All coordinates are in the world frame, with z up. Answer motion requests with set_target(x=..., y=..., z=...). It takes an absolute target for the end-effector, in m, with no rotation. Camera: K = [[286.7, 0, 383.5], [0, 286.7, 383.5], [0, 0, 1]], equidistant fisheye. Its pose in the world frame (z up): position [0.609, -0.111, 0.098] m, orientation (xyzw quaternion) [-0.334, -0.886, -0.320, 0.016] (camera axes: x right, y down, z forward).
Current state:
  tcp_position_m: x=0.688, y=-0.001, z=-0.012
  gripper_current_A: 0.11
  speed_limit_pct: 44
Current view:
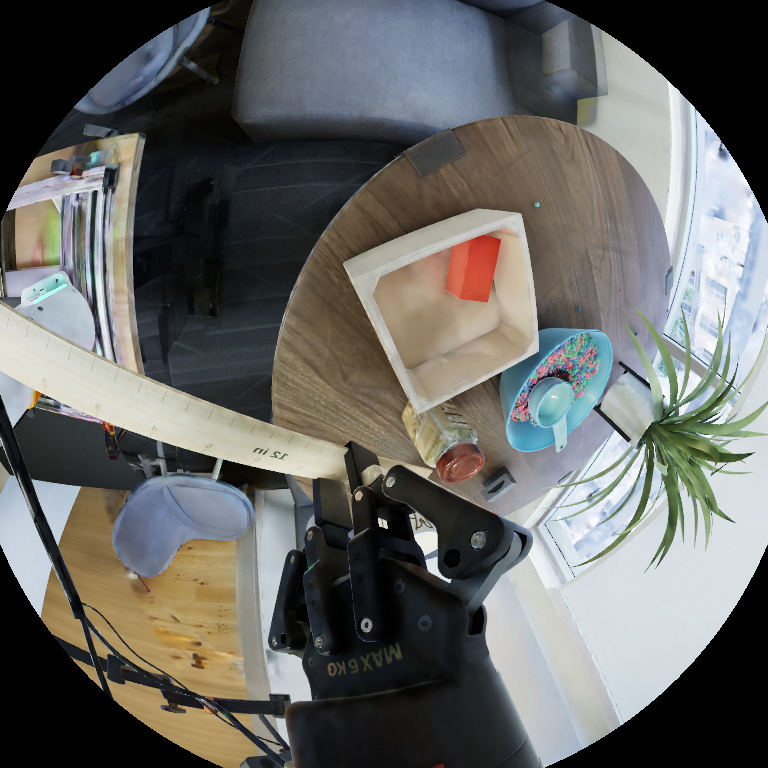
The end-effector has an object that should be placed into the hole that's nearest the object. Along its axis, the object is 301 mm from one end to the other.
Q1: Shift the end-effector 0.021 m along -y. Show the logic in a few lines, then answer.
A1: Now at x=0.688, y=-0.001, z=-0.012
Move by x=0.000, y=-0.021, z=0.000
x: 0.688 + 0.000 = 0.688
y: -0.001 - 0.021 = -0.022
z: -0.012 + 0.000 = -0.012
So: set_target(x=0.688, y=-0.022, z=-0.012)
